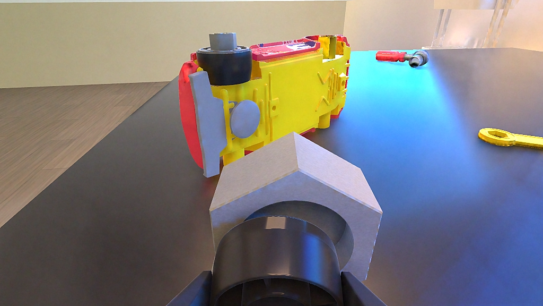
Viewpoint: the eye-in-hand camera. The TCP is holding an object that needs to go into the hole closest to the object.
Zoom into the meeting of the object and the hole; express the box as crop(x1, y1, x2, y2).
crop(150, 16, 440, 306)
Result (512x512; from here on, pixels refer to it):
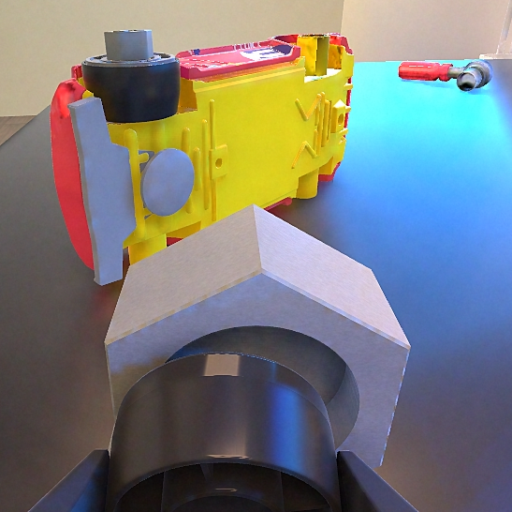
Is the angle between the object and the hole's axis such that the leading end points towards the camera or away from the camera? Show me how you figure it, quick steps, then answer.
If it were straight, the object would be seen about 48° from end-on
It's seen about 53° from end-on
Its back end leans 53 - 48 = 5° away from the camera, so its leading end points towards the camera
So: Towards
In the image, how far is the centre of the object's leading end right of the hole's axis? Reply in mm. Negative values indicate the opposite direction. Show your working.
Leading end at [222, 425], hole at [253, 410]
Gap along the axis ≈ 4.2 mm
Pushed straight in, it lands at [222, 410]
Its miss has a component of 30.9 px left
Scale that way ≈ 4.29 px/mm
Offset = 30.9 / 4.29 = 7.2 mm
So: -7.2
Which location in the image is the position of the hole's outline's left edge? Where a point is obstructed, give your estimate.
[148, 412]
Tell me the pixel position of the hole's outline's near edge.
[252, 325]
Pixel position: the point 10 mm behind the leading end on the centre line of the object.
[222, 466]
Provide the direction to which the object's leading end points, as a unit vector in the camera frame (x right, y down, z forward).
[0.01, -0.53, 0.85]
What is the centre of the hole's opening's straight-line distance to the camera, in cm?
12.1 cm
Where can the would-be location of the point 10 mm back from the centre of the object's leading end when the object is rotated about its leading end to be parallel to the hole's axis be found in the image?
[222, 463]
